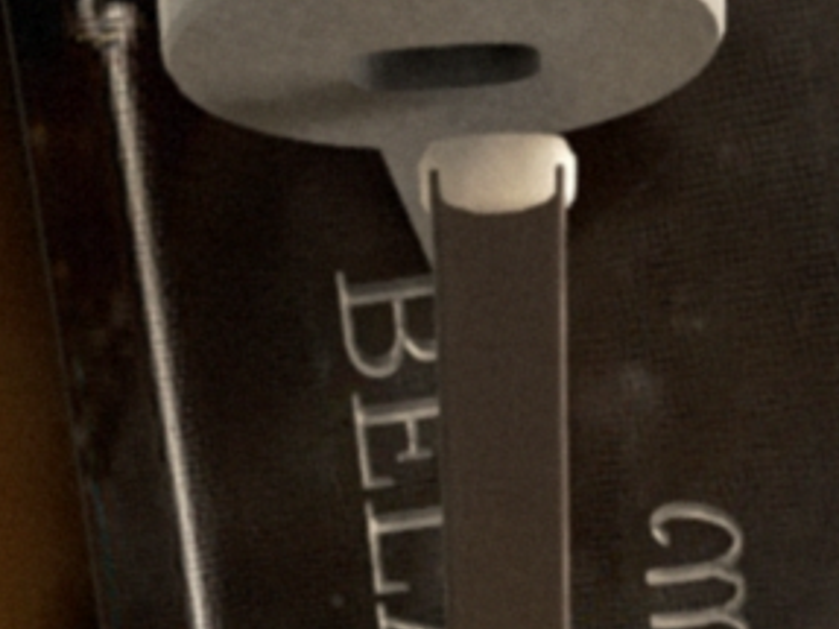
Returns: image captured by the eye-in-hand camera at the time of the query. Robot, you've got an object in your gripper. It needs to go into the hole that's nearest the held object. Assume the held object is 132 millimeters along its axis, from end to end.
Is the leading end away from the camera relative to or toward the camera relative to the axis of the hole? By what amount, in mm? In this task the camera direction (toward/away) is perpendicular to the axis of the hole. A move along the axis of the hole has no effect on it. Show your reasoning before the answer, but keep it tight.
Leading end at (496, 137), hole at (444, 68)
Gap along the axis ≈ 3.6 mm
Pushed straight in, it lands at (493, 74)
Its miss has a component of 9.4 px away from the camera
Scale that way ≈ 5.89 px/mm
Offset = 9.4 / 5.89 = 1.6 mm
So: away, 1.6 mm
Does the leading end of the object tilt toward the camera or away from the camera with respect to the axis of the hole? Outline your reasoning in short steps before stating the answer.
If it were straight, the object would be seen about 74° from end-on
It's seen about 80° from end-on
Its back end leans 80 - 74 = 6° away from the camera, so its leading end points toward the camera
So: toward
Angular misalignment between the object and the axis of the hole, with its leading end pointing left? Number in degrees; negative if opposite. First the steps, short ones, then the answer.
Leading end at (496, 137)
20 mm back along its center line: (504, 474)
If it were straight, that would be at (511, 474)
The difference has a component of 6.2 px left
At about 15.8 px/mm, that's 6.2 / 15.8 = 0.4 mm
Its back end leans asin(0.4 / 20) = 1° that way, so its leading end points right
So: -1
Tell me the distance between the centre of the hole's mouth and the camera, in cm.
8.6 cm
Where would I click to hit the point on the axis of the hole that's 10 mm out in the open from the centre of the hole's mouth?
(452, 244)
